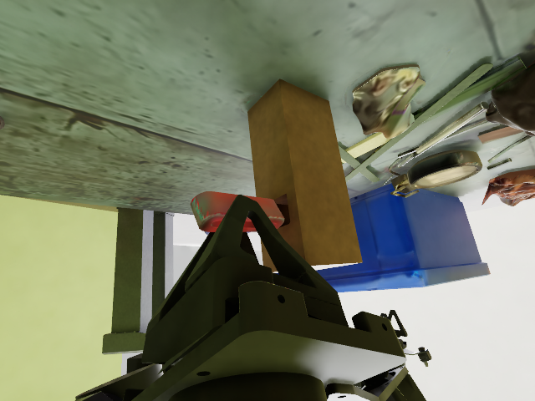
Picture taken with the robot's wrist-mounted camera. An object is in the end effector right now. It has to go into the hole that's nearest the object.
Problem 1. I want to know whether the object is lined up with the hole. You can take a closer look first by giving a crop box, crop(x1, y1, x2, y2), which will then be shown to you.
crop(180, 150, 310, 280)
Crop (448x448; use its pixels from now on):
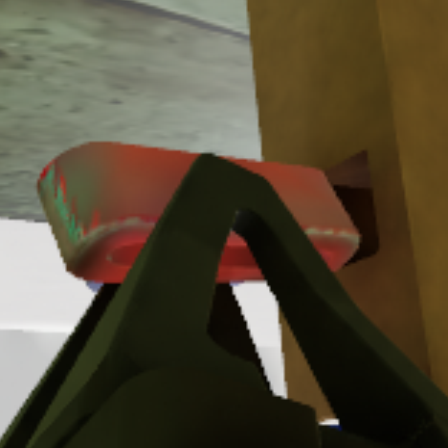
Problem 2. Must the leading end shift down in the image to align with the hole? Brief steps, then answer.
Leading end at (333,228), hole at (339,214)
Gap along the axis ≈ 1.5 mm
Pushed straight in, it lands at (339,228)
Its miss has a component of 13.7 px down in the image
Scale that way ≈ 4.81 px/mm
Offset = 13.7 / 4.81 = 2.8 mm
Answer: no
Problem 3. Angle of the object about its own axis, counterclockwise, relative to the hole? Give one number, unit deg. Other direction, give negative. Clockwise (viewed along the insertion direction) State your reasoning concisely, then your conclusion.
Across its leading end, its midline runs from (316,197) to (352,260)
Matched to the hole, that would run from (327,189) to (340,267)
So it's rolled about 24° counterclockwise
Answer: 24
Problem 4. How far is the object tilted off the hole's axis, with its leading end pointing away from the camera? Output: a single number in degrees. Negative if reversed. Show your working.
If it were straight, the object would be seen about 52° from end-on
It's seen about 42° from end-on
Its tail end leans 52 - 42 = 10° closer to the camera, so its leading end points farther from the camera
Answer: 10
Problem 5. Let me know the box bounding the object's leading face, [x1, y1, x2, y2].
[302, 182, 366, 274]
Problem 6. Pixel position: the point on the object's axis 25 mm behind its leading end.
(245,222)
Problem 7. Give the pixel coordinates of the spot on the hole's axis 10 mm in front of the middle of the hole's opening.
(301,211)
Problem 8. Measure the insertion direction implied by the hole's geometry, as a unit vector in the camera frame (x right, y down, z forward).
[0.80, 0.09, 0.59]
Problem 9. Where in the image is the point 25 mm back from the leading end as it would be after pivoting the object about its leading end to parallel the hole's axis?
(232,220)
